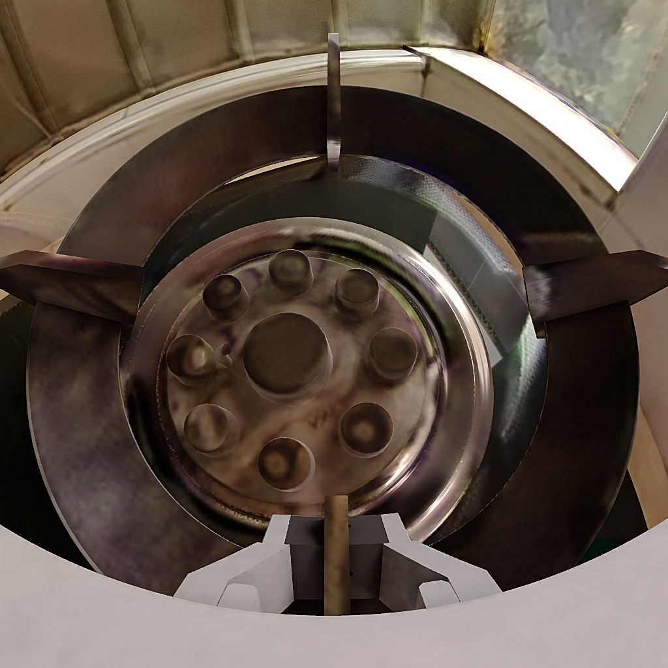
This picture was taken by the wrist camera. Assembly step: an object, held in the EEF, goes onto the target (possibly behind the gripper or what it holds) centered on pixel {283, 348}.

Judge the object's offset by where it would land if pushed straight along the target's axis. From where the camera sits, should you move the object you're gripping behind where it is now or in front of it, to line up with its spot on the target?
Behind
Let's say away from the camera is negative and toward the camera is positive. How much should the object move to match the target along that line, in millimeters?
-5 mm
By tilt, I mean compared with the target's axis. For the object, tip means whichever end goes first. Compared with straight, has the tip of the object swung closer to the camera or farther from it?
farther
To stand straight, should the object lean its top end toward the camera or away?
away
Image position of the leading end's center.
(333, 334)
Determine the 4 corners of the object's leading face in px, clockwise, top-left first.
(108, 334), (333, 156), (557, 334), (335, 602)
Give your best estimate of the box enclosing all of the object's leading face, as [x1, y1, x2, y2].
[108, 156, 557, 602]
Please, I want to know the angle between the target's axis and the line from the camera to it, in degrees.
25
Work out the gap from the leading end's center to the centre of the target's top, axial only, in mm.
15
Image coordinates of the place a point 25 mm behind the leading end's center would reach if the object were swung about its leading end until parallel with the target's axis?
(333, 303)
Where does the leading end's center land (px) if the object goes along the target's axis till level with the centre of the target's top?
(333, 348)
